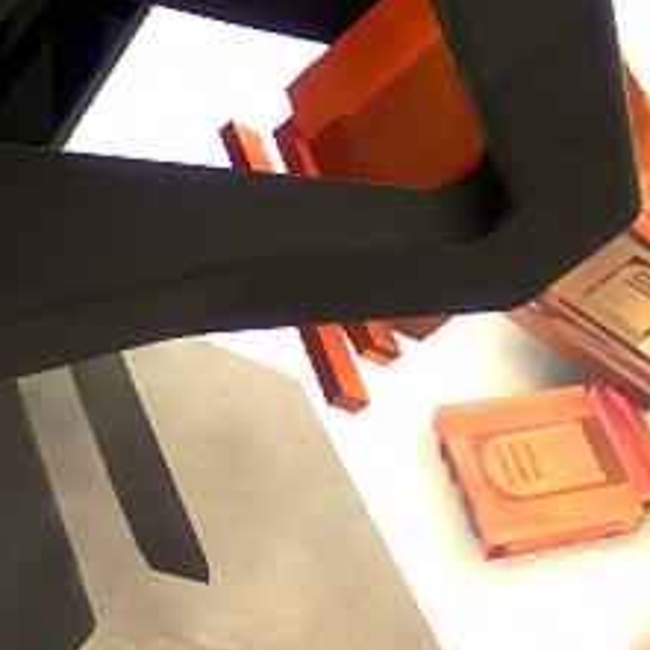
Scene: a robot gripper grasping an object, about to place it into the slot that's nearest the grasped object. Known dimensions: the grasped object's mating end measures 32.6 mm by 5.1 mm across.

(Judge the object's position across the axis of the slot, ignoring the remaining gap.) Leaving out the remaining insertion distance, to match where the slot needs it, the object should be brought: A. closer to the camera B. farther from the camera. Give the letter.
A
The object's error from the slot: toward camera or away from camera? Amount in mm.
Away from camera, 1.1 mm.
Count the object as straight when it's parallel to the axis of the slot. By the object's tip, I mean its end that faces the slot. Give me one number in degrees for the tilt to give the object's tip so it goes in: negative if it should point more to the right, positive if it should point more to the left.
-10.3°
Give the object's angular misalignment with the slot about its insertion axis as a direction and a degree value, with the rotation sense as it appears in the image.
anticlockwise 8.3 deg
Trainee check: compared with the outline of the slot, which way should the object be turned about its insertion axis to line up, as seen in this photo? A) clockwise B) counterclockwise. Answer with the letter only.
A
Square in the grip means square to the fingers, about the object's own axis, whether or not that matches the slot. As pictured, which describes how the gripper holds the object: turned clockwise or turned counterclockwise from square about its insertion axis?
It's held turned counterclockwise from square.
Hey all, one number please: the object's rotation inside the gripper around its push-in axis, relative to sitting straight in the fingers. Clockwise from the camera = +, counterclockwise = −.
-1.9°
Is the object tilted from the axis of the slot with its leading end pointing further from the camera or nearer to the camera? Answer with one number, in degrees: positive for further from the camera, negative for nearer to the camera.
5.5
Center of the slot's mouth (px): [128, 442]
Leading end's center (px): [283, 266]
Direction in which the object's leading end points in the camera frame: [-0.74, 0.54, 0.40]
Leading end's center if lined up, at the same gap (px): [271, 261]
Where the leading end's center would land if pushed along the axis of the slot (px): [140, 445]
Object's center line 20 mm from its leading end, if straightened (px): [420, 94]
